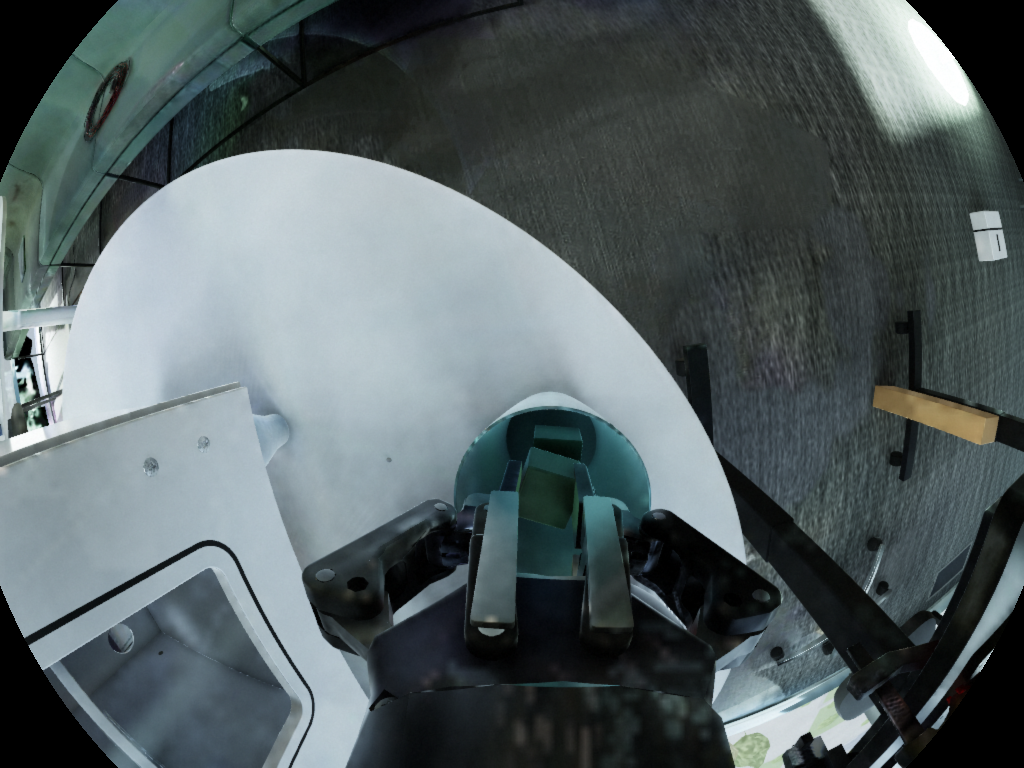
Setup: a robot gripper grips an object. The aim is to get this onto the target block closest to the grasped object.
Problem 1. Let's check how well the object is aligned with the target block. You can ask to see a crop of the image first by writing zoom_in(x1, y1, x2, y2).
zoom_in(470, 410, 580, 520)
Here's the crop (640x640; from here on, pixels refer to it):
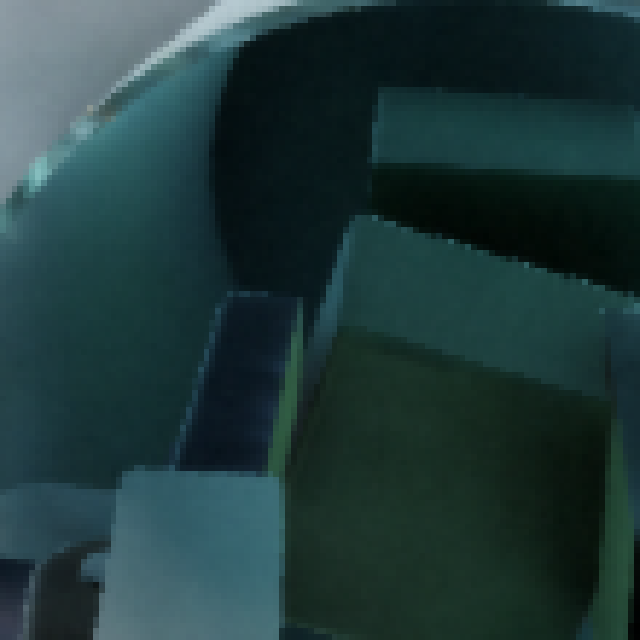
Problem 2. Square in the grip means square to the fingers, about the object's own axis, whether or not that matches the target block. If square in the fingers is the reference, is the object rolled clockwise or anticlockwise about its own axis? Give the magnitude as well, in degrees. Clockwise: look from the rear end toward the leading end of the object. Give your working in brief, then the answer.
Across its leading end, its midline runs from x=308, y=340 to x=592, y=425
Square in the fingers, that would run from x=301, y=373 to x=600, y=392
So it's rolled about 14° clockwise
Final answer: 14 degrees clockwise
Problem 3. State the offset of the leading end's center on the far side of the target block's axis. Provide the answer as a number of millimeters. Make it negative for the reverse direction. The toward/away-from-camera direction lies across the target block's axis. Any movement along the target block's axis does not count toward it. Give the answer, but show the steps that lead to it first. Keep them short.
Leading end at x=451, y=384, target block at x=502, y=308
Gap along the axis ≈ 10.9 mm
Pushed straight on, it lands at x=451, y=335
Its miss has a component of 25.7 px further from the camera
Scale that way ≈ 10.34 px/mm
Offset = 25.7 / 10.34 = 2.5 mm
Final answer: 2.5
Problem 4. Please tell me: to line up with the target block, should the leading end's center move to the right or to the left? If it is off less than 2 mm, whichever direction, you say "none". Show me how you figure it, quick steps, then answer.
Leading end at x=451, y=384, target block at x=502, y=308
Gap along the axis ≈ 10.9 mm
Pushed straight on, it lands at x=451, y=335
Its miss has a component of 51.6 px to the left
Scale that way ≈ 11.23 px/mm
Offset = 51.6 / 11.23 = 4.6 mm
Final answer: Right
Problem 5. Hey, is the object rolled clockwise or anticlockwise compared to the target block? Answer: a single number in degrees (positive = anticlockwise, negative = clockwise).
-14
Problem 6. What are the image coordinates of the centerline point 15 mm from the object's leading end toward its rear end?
x=450, y=462
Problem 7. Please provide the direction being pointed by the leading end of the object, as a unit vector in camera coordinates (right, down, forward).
[0.09, -0.18, 0.98]
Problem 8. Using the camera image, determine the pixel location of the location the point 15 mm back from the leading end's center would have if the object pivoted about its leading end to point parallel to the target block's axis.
x=450, y=460
